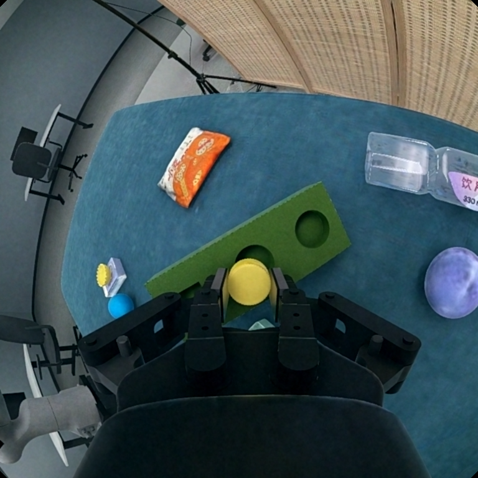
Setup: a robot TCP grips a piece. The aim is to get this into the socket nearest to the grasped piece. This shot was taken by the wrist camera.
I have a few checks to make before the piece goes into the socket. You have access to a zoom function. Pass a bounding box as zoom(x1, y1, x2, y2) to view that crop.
zoom(180, 220, 300, 340)
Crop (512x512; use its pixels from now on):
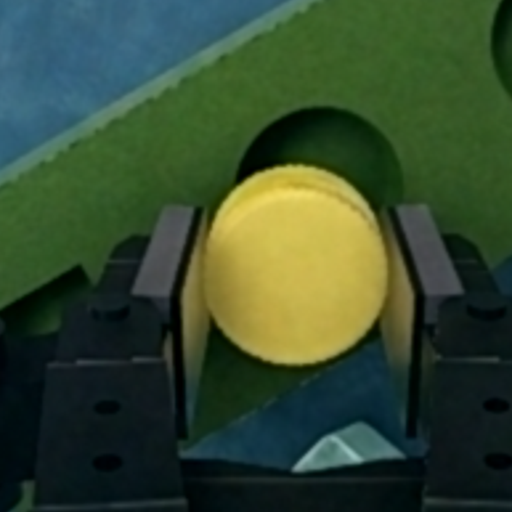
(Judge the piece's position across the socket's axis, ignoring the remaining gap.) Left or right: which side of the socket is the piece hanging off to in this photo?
left
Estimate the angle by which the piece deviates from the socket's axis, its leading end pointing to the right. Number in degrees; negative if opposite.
8
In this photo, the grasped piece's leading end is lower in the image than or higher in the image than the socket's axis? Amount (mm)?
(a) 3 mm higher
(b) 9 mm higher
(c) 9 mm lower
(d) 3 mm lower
c
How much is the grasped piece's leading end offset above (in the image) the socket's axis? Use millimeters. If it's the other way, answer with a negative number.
-9
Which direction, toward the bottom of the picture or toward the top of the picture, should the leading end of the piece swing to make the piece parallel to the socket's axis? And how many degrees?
0°
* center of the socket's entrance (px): (320, 192)
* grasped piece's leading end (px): (294, 249)
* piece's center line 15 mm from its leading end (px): (295, 271)
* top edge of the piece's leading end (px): (295, 164)
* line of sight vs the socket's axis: 15°
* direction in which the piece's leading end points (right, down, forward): [0.04, -0.07, 1.00]
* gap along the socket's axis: 5 mm
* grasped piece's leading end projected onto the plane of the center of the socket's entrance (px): (290, 242)
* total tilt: 8°
